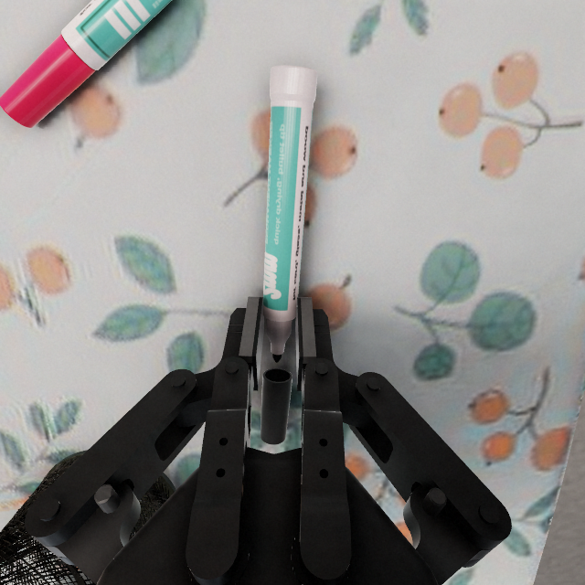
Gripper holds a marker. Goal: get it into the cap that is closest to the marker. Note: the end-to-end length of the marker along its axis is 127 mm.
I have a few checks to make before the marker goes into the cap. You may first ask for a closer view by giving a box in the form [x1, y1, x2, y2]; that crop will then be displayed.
[240, 300, 340, 400]
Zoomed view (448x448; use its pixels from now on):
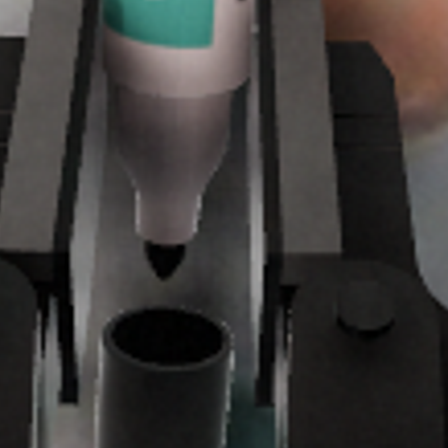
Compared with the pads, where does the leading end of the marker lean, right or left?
Left
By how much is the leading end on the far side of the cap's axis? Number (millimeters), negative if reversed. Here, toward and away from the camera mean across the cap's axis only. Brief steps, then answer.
Leading end at [163, 276], cap at [167, 336]
Gap along the axis ≈ 8.8 mm
Pushed straight in, it lands at [158, 345]
Its miss has a component of 9.8 px toward the camera
Scale that way ≈ 4.44 px/mm
Offset = 9.8 / 4.44 = 2.2 mm
Final answer: -2.2
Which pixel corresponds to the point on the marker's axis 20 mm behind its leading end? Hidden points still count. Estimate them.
[173, 117]
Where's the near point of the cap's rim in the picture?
[165, 365]
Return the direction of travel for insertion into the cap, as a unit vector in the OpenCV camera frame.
[-0.08, 0.95, 0.29]
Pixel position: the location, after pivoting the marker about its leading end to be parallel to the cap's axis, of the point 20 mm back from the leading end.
[176, 110]
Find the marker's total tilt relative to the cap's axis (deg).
5
